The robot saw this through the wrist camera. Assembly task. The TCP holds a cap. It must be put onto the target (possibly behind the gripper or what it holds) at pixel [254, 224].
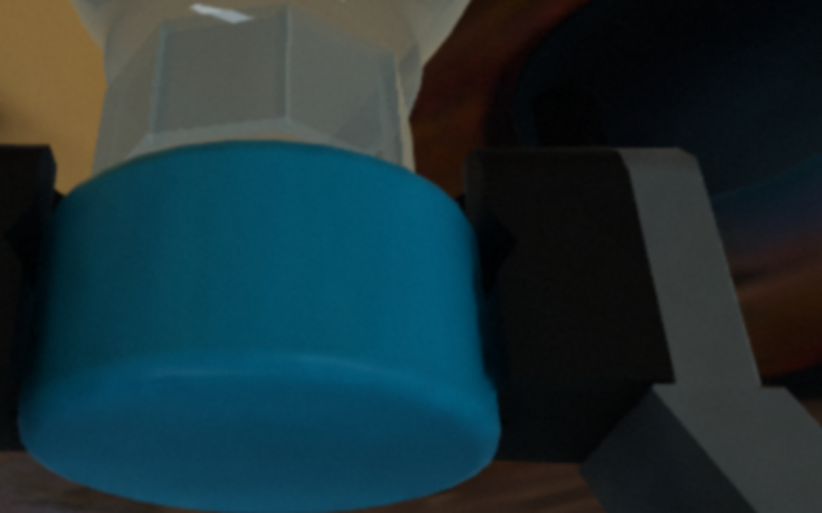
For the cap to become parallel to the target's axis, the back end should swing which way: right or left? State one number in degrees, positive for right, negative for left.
-1
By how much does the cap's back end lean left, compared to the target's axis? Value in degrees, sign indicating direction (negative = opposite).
-1
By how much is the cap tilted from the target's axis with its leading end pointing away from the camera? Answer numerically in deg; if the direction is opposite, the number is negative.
-7
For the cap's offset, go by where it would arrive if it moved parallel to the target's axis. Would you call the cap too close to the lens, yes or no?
Yes
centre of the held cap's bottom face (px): (258, 245)
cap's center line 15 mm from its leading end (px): (256, 458)
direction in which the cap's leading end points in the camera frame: [0.03, -0.80, 0.60]
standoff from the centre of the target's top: 3.4 mm
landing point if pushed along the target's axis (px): (259, 207)
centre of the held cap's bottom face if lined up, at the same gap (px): (253, 262)
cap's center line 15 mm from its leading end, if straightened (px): (251, 447)
